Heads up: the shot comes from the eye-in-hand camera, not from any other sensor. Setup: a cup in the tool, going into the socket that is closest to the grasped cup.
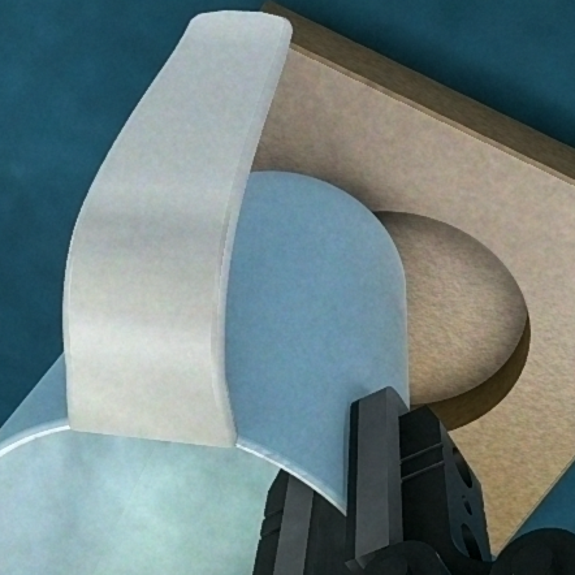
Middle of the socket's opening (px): (390, 331)
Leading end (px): (282, 278)
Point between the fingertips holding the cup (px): (373, 472)
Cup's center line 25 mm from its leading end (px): (263, 335)
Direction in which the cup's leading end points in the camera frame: [0.16, -0.41, 0.90]
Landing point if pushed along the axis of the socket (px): (283, 276)
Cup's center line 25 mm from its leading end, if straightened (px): (263, 336)
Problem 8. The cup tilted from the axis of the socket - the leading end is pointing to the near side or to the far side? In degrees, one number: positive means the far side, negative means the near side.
0.8
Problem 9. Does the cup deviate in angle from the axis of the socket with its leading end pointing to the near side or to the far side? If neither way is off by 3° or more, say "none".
none
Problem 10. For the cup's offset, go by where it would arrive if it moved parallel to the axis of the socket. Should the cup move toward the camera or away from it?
away
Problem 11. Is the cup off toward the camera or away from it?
toward
